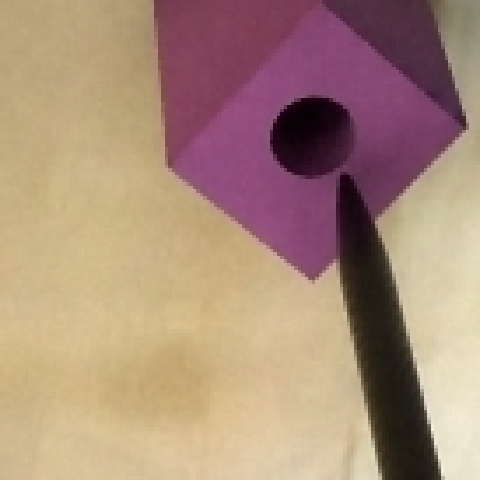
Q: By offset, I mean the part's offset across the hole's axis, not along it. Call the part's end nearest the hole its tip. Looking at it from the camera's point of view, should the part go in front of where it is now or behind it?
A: front
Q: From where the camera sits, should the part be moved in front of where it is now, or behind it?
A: in front
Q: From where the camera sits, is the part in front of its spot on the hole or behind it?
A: behind
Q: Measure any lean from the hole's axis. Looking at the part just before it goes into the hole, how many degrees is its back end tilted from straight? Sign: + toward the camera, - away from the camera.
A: -2°
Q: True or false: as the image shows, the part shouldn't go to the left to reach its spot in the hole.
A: False
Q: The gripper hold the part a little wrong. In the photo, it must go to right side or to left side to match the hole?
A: Left side
